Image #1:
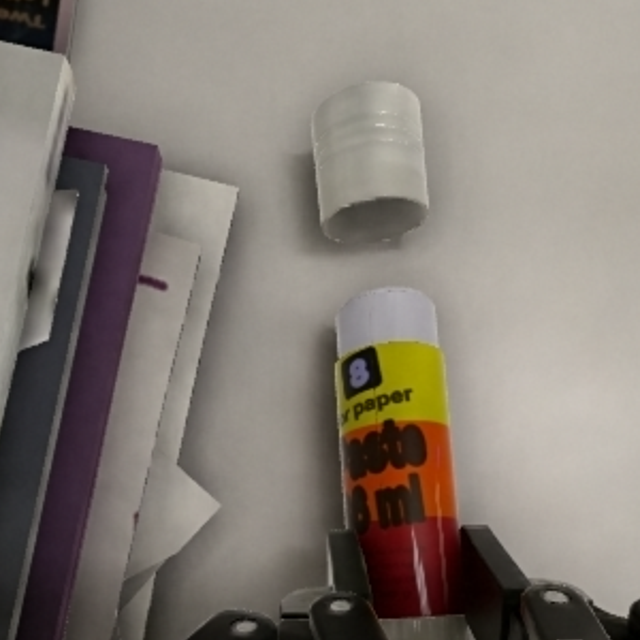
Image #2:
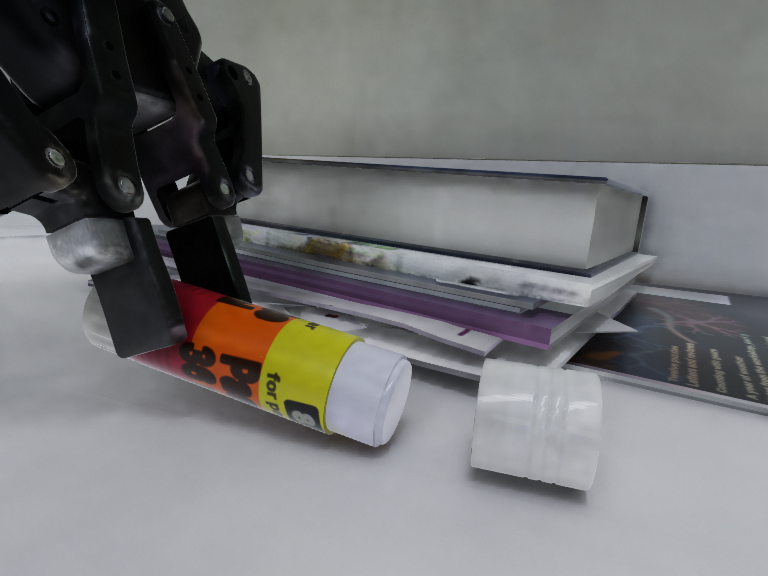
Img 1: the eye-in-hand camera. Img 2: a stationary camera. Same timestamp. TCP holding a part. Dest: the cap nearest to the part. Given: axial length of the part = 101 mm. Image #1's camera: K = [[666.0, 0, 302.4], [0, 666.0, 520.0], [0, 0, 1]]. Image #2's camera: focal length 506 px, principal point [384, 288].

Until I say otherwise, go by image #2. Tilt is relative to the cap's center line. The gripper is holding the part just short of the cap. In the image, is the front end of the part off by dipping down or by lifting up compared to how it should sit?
down

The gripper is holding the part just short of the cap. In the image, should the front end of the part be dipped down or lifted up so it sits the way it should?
up

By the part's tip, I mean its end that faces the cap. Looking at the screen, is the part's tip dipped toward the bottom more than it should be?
Yes

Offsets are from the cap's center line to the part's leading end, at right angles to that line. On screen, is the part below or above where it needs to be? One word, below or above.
below

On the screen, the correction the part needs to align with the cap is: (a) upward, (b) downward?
(a) upward
